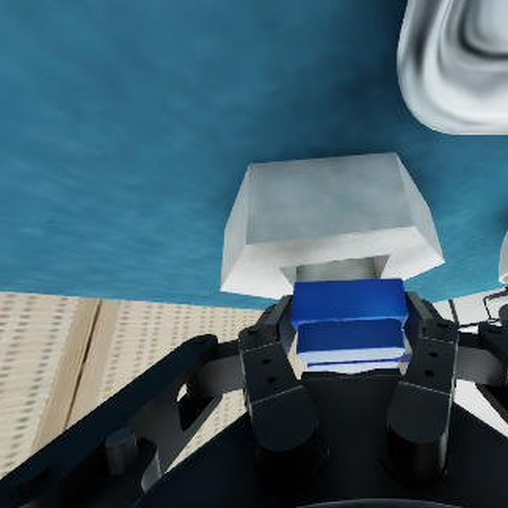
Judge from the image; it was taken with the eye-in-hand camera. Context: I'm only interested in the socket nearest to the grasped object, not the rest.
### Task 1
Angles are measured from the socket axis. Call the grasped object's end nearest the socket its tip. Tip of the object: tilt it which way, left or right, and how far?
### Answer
6° to the left
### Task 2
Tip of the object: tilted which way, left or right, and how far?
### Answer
6° to the right
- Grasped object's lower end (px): x=349, y=300
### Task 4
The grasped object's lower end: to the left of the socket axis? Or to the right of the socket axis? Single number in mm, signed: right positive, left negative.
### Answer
+6
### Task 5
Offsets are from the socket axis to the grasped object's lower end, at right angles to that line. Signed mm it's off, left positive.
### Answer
-6 mm
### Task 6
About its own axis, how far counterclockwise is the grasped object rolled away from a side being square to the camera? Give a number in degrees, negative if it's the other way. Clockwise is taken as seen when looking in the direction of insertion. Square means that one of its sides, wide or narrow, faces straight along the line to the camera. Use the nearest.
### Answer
+1
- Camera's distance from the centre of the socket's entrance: 18.1 cm
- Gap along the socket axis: 17 mm
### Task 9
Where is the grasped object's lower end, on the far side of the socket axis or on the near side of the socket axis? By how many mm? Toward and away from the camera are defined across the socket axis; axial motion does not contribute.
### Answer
Unclear from this view: somewhere between 10 mm to the near side and 6 mm to the far side. A closer look or another angle would help.
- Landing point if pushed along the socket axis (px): x=346, y=275
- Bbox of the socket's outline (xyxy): [277, 253, 390, 293]
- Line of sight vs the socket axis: 74°
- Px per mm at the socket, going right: 1.5
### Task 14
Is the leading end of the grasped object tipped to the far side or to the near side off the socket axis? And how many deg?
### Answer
12° to the far side
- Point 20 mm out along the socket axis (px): x=340, y=306
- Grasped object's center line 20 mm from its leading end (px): x=350, y=332
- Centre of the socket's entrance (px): x=337, y=276
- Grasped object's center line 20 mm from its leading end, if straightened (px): x=354, y=333
